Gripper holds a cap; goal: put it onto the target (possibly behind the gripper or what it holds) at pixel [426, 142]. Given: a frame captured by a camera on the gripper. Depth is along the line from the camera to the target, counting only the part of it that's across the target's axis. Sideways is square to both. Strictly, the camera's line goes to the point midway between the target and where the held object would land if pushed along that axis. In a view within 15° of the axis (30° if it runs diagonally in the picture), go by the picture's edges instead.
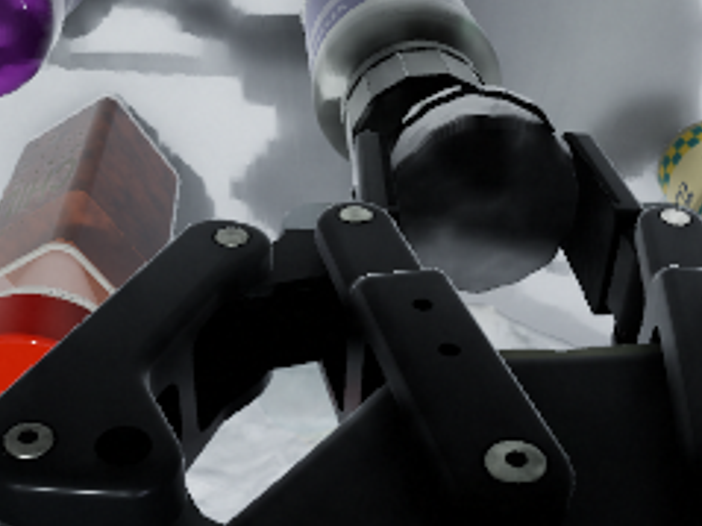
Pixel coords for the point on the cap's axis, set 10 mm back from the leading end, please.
(480, 196)
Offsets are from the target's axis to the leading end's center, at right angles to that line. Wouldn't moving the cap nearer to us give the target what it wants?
Yes
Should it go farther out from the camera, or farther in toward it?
Farther in toward the camera, 4 mm.
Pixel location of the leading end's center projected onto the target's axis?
(438, 174)
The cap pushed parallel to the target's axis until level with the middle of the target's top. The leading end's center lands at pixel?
(458, 144)
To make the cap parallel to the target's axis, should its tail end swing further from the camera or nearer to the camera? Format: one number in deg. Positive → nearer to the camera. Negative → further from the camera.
-11
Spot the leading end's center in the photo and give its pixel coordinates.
(472, 176)
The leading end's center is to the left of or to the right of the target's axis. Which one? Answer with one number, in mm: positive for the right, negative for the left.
6
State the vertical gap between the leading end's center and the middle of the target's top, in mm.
13
